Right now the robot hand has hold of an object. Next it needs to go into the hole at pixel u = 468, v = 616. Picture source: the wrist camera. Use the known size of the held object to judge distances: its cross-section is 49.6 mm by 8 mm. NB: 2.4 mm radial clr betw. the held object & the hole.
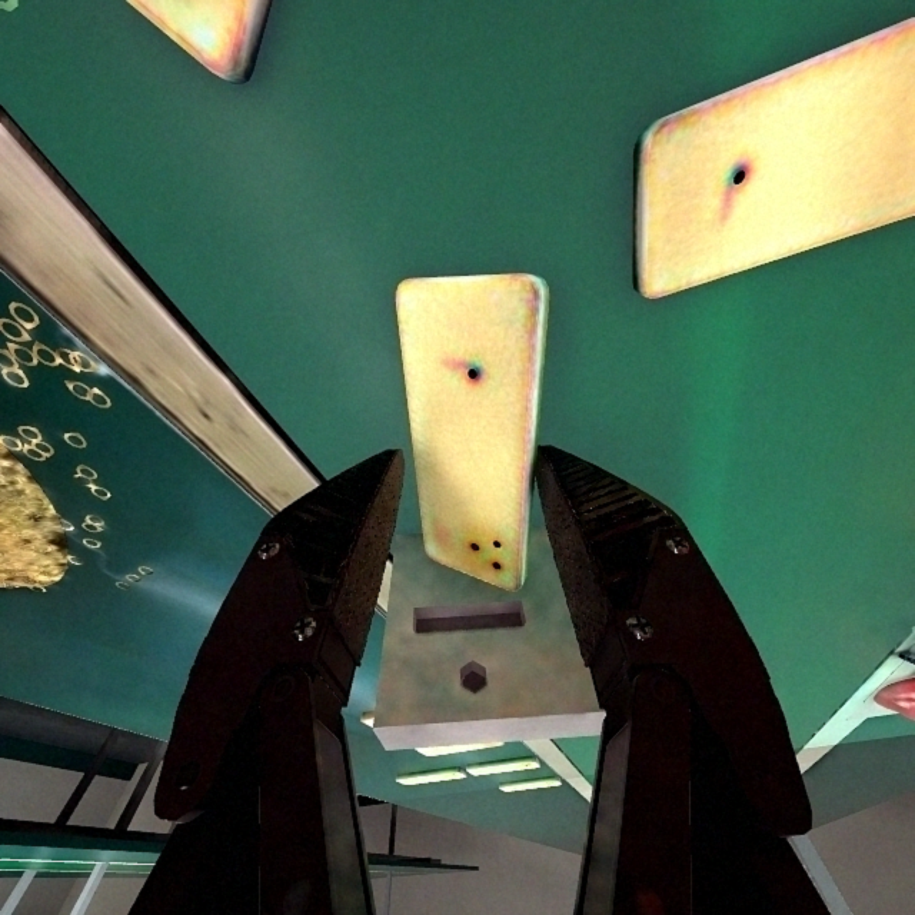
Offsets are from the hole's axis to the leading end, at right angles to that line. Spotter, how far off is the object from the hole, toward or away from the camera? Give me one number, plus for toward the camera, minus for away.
-10 mm

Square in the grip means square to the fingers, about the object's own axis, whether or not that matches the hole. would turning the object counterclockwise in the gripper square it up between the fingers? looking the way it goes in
yes

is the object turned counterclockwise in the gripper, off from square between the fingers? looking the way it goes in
no

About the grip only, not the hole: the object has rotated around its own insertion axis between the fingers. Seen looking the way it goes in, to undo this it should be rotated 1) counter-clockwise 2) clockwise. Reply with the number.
1

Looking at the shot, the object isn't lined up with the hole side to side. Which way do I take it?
Left

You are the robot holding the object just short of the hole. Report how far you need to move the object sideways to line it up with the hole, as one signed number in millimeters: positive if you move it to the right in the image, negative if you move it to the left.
-2 mm

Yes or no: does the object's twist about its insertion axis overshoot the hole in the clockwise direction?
Yes

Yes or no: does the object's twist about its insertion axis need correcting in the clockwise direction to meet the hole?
No

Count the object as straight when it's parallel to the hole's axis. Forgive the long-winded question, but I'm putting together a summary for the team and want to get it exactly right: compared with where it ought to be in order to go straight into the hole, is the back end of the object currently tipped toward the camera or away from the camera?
Away
